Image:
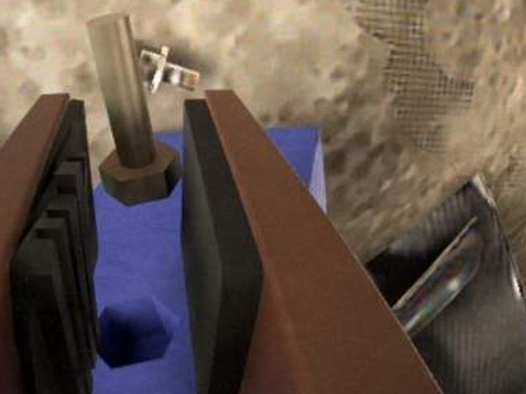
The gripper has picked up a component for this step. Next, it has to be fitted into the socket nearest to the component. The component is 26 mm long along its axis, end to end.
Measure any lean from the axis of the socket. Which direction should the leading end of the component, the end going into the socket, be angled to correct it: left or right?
right

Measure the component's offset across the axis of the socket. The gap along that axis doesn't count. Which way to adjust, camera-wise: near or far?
Near.

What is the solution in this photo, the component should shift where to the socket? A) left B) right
A

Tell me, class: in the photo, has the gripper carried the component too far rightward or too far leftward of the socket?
It has carried it too far rightward.
